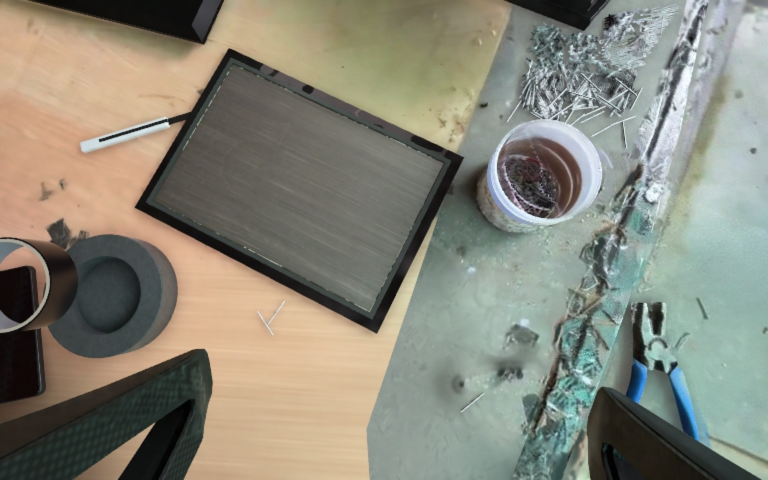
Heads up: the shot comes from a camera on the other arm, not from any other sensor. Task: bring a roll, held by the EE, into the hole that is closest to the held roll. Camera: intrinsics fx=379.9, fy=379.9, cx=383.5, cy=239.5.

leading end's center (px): [33, 284]
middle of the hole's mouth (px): [102, 294]
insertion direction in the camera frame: [0.03, 0.13, 0.99]
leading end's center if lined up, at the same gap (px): [57, 295]
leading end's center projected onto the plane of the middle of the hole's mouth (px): [80, 285]
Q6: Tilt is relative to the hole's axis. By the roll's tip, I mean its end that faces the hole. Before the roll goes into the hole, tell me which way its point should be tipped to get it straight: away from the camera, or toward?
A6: Toward
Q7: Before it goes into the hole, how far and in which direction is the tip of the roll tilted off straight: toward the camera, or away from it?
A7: 2° away from the camera
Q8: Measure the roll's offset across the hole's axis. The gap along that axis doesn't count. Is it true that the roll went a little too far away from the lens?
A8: Yes
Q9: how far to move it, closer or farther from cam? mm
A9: closer, 25.3 mm
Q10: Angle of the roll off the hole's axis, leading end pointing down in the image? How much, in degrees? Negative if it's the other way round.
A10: -3
